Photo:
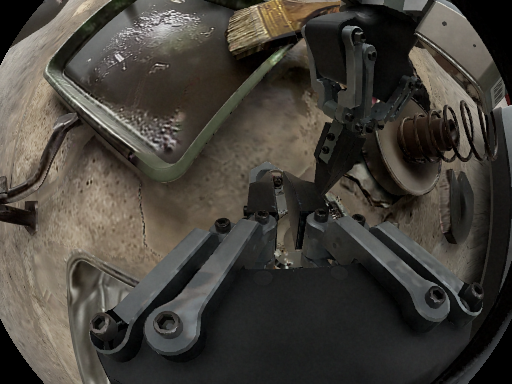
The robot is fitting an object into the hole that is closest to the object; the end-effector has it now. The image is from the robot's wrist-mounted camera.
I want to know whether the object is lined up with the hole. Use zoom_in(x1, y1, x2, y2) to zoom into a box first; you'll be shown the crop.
zoom_in(220, 130, 320, 230)
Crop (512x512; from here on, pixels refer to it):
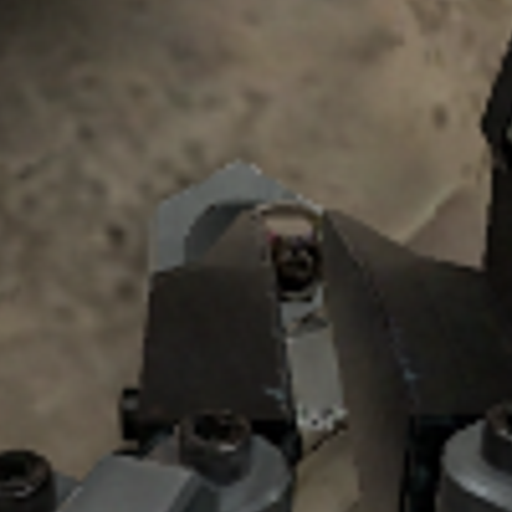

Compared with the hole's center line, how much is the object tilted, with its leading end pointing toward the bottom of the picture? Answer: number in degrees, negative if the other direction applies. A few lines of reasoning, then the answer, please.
Leading end at (281,250)
10 mm back along its center line: (293,272)
If it were straight, that would be at (298,241)
The difference has a component of 31.2 px toward the bottom of the picture
At about 7.7 px/mm, that's 31.2 / 7.7 = 4.1 mm
Its tail end leans asin(4.1 / 10) = 24° that way, so its leading end points toward the top of the picture
Final answer: -24

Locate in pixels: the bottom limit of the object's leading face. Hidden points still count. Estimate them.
(278,300)

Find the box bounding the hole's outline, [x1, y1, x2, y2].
[183, 198, 298, 313]

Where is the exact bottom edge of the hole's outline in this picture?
(241,314)

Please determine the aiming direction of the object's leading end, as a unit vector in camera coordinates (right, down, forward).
[-0.06, -0.35, 0.94]

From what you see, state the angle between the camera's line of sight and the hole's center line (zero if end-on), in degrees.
12°

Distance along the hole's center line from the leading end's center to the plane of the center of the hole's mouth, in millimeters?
Hard to tell from nearly end-on: about 11 to 29 mm. A look from the side would settle it.

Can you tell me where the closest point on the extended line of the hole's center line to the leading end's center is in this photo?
(269,235)

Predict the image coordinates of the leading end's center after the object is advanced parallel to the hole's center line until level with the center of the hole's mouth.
(252,268)
